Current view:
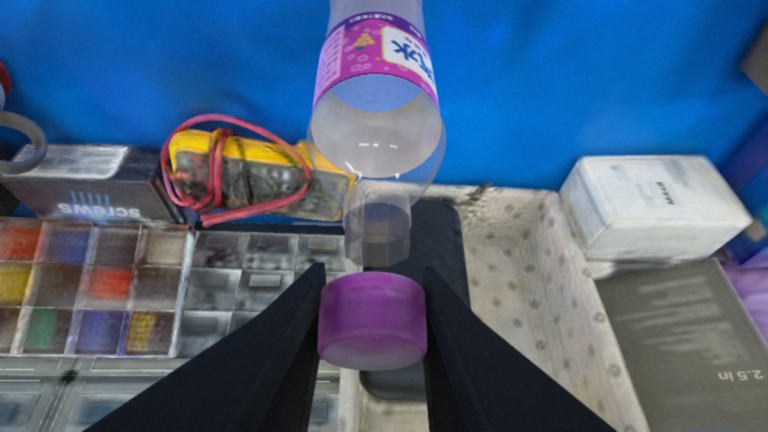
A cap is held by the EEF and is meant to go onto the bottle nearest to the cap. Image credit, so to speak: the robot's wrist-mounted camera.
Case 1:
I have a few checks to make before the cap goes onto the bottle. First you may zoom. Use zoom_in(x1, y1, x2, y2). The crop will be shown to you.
zoom_in(250, 100, 530, 380)
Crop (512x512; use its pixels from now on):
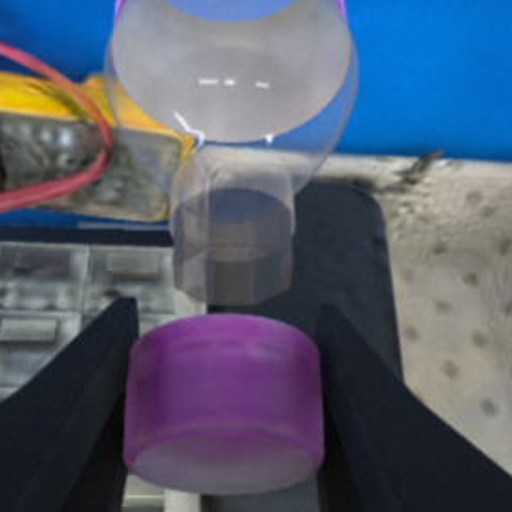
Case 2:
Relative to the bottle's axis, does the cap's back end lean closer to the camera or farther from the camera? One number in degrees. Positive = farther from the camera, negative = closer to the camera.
-1
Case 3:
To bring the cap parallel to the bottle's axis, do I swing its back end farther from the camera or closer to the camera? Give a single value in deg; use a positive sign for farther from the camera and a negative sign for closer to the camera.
1
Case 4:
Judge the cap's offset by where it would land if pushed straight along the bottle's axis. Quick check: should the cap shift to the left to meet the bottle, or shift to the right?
It should shift to the right.
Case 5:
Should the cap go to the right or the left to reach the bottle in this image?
The right
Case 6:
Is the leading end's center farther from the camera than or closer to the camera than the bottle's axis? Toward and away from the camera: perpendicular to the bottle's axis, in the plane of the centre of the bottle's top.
closer
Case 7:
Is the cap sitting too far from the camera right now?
No
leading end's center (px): [224, 359]
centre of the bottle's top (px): [232, 276]
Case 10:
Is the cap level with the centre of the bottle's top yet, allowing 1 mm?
no
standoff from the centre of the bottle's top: 24.5 mm
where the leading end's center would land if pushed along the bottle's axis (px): [224, 234]
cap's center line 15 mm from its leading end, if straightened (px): [224, 454]
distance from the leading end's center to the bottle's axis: 14.5 mm
